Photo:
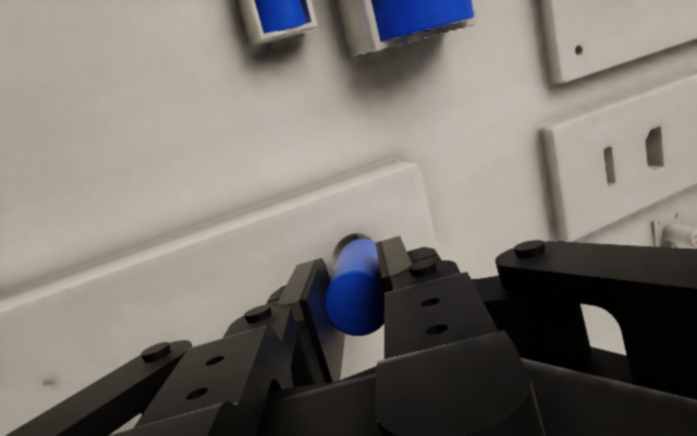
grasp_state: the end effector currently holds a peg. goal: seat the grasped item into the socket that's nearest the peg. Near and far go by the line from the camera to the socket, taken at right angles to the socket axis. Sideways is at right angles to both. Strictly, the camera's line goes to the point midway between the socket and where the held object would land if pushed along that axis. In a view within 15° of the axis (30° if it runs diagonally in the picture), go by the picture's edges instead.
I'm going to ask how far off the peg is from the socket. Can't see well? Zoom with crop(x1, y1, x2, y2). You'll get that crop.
crop(220, 160, 470, 410)
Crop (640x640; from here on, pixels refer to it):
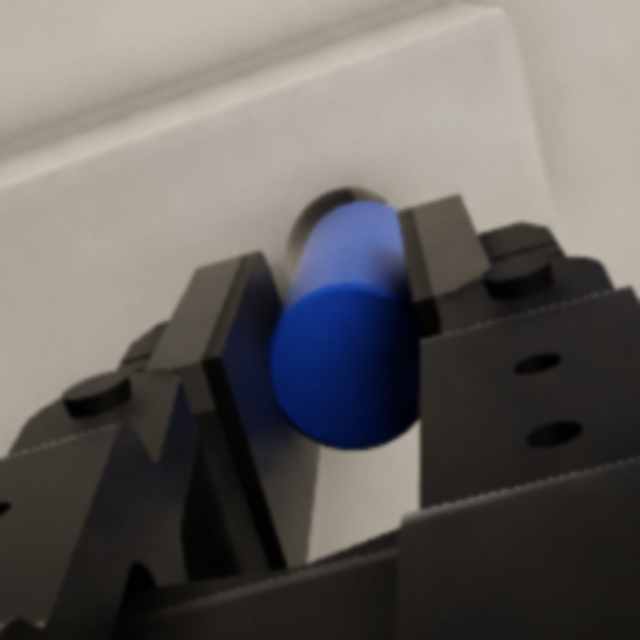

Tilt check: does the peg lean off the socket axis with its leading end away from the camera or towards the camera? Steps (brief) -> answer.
Leading end at (365, 262)
30 mm back along its center line: (357, 319)
If it were straight, that would be at (484, 330)
The difference has a component of 99.8 px towards the camera
At about 8.03 px/mm, that's 99.8 / 8.03 = 12.4 mm
Its back end leans asin(12.4 / 30) = 24° that way, so its leading end points away from the camera
=> Away

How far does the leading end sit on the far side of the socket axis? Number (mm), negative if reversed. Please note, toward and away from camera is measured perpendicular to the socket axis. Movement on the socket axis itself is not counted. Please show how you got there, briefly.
Leading end at (365, 262), socket at (346, 251)
Gap along the axis ≈ 6.4 mm
Pushed straight in, it lands at (344, 250)
Its miss has a component of 2.1 px towards the camera
Scale that way ≈ 6.76 px/mm
Offset = 2.1 / 6.76 = 0.3 mm
=> -0.3

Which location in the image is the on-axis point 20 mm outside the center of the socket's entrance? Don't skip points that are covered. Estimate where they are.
(416, 292)

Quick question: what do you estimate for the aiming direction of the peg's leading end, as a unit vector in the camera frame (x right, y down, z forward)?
[0.05, -0.12, 0.99]
